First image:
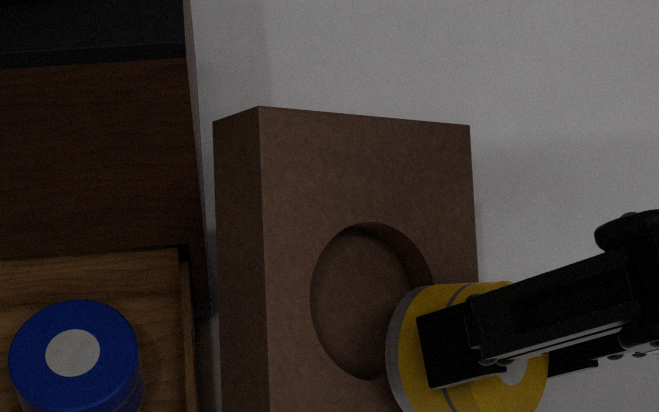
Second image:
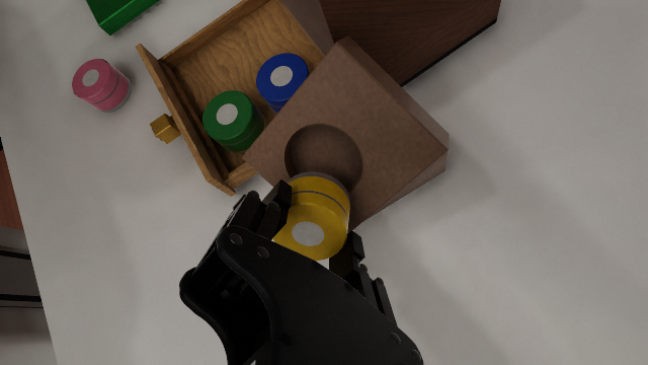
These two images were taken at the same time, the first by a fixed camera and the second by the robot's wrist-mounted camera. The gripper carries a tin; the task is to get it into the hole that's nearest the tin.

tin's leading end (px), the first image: [427, 354]
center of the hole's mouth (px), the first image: [375, 301]
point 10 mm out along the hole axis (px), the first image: [397, 298]
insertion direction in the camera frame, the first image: [-0.58, 0.12, 0.81]
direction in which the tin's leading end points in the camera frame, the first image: [-0.75, 0.08, 0.66]
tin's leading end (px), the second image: [315, 200]
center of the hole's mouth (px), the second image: [322, 163]
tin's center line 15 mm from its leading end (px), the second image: [311, 218]
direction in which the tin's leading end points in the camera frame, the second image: [0.12, -0.57, 0.81]
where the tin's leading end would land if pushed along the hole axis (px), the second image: [319, 193]
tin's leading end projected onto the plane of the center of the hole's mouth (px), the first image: [408, 355]
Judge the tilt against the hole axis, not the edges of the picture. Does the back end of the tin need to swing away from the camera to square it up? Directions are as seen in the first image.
No
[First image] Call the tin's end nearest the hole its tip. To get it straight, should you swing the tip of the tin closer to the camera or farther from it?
farther
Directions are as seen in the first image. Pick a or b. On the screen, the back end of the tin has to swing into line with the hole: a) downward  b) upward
b
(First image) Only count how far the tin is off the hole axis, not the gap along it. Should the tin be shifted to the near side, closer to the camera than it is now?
Yes
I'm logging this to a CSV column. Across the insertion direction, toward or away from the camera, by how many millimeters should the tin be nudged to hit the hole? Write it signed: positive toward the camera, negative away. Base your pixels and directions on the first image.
10.5
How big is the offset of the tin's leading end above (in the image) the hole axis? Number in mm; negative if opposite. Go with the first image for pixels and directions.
-15.5
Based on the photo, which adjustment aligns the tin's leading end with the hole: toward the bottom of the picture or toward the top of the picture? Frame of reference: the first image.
up
